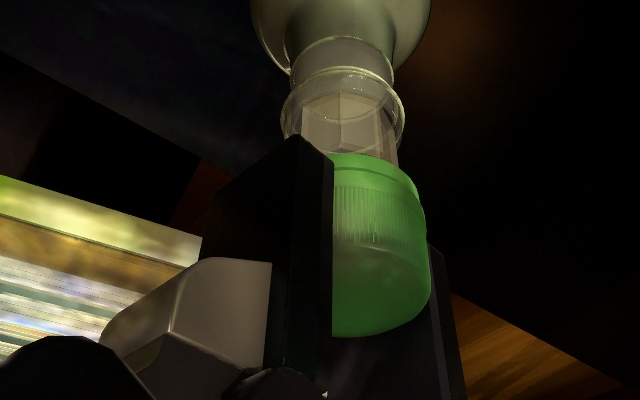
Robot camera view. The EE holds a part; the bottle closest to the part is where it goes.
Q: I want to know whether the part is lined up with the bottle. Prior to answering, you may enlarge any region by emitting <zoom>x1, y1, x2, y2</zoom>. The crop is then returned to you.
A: <zoom>240, 50, 520, 330</zoom>
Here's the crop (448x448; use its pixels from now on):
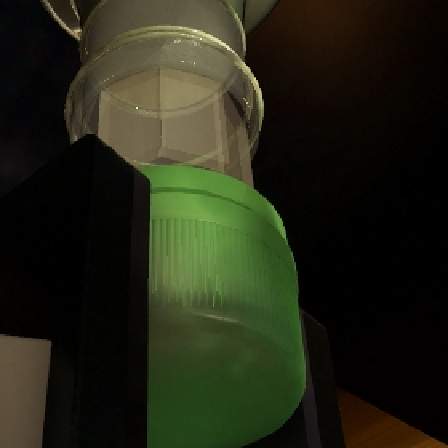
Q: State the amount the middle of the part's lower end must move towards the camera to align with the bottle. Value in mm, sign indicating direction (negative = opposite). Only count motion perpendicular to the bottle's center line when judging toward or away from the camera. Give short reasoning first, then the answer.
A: Leading end at (169, 250), bottle at (166, 215)
Gap along the axis ≈ 8.5 mm
Pushed straight on, it lands at (167, 195)
Its miss has a component of 19.2 px towards the camera
Scale that way ≈ 6.27 px/mm
Offset = 19.2 / 6.27 = 3.1 mm
Answer: -3.1
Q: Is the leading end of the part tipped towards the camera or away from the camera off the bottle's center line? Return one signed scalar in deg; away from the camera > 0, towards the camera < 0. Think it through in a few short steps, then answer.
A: If it were straight, the part would be seen about 47° from end-on
It's seen about 48° from end-on
Its rear end leans 48 - 47 = 1° away from the camera, so its leading end points towards the camera
Answer: -1
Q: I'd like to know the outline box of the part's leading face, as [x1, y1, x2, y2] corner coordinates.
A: [53, 164, 287, 321]
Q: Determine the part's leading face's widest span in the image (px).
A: 234 px
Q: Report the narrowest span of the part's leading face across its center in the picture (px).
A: 157 px
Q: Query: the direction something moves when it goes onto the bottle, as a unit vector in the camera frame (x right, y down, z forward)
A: [0.01, -0.72, 0.69]
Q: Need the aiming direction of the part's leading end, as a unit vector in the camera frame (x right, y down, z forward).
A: [0.02, -0.74, 0.68]
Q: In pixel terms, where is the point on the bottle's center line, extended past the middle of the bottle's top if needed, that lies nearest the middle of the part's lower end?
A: (167, 269)
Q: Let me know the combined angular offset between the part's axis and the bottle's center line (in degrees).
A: 1°
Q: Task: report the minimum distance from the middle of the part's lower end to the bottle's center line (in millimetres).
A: 3.1 mm
